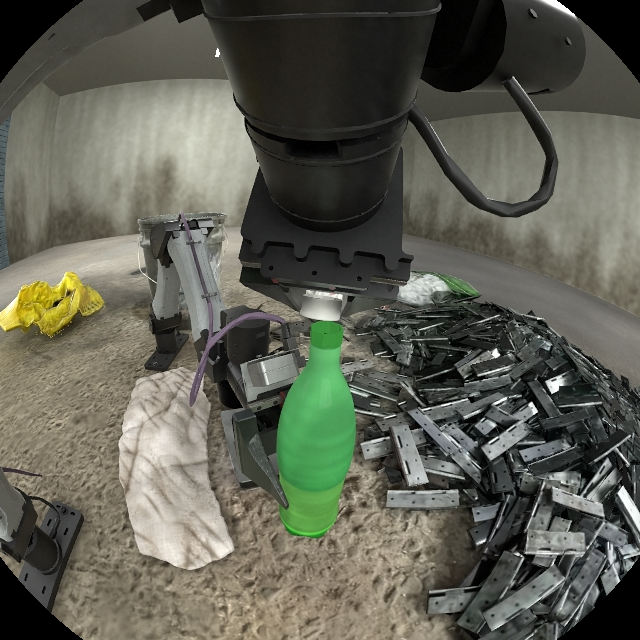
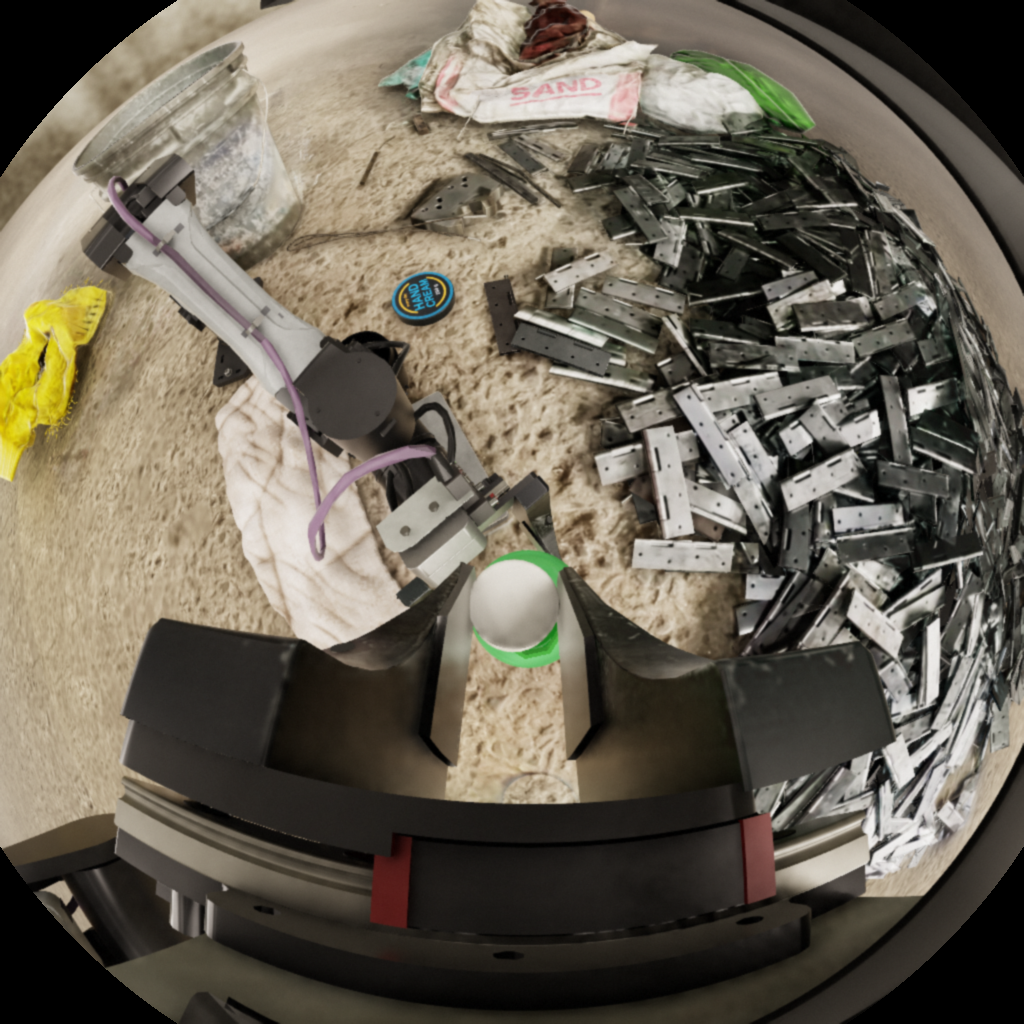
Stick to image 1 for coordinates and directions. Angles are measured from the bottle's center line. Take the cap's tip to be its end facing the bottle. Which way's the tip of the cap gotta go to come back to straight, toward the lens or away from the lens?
Away
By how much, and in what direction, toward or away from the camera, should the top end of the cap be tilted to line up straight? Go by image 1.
13° toward the camera
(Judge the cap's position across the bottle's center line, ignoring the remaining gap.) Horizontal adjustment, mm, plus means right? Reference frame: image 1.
6 mm
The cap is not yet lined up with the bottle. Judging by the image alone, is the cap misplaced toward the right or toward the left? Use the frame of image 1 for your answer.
Toward the left
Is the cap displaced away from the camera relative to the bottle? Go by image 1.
Yes
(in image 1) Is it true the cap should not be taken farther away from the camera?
Yes
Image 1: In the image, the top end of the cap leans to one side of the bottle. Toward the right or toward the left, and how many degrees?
Toward the right, 3°
